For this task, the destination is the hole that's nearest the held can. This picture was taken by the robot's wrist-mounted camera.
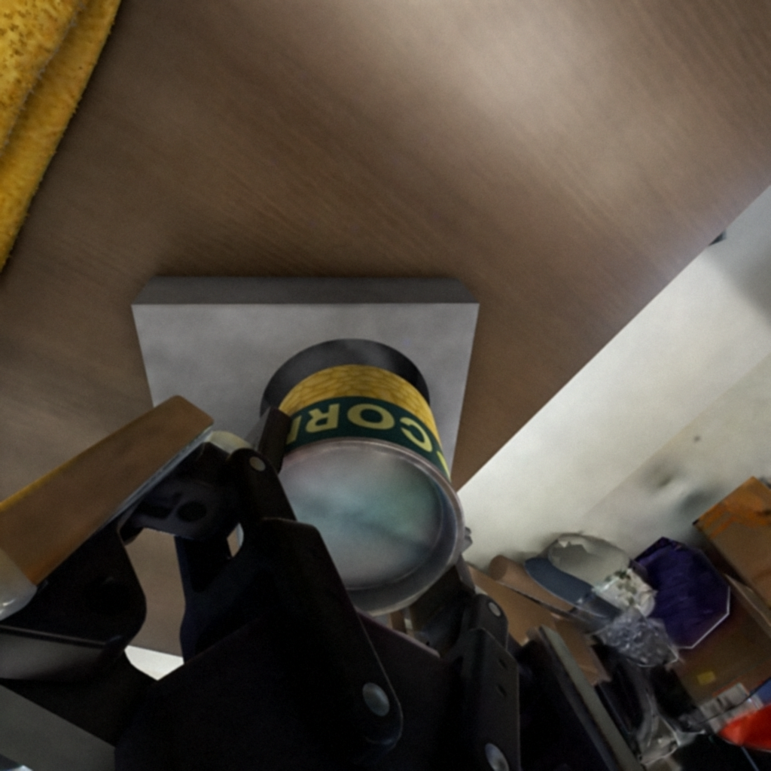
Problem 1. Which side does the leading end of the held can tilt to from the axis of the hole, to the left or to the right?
right
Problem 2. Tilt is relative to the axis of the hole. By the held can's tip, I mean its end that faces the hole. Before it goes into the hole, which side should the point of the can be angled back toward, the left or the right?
It should be angled back toward the left.
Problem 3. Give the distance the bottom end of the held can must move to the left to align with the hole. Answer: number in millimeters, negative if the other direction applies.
1
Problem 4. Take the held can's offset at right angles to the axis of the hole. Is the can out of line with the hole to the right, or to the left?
right
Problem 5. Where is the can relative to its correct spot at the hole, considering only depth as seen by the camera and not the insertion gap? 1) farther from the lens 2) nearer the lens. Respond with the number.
1
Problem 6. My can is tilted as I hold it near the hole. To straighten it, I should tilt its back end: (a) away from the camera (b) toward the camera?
a
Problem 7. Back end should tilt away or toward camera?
away
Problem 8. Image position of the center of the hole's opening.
(347, 415)
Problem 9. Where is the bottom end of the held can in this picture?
(354, 439)
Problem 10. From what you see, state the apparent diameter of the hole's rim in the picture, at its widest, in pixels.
171 px
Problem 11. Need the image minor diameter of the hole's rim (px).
139 px
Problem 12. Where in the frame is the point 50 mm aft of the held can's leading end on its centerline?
(352, 524)
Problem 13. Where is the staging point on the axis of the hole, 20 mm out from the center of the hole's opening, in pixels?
(352, 446)
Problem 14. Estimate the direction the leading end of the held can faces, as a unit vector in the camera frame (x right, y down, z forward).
[-0.04, -0.41, 0.91]
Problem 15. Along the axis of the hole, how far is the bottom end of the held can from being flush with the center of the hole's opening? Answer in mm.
7 mm
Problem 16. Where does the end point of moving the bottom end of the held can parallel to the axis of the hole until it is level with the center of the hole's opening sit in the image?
(353, 428)
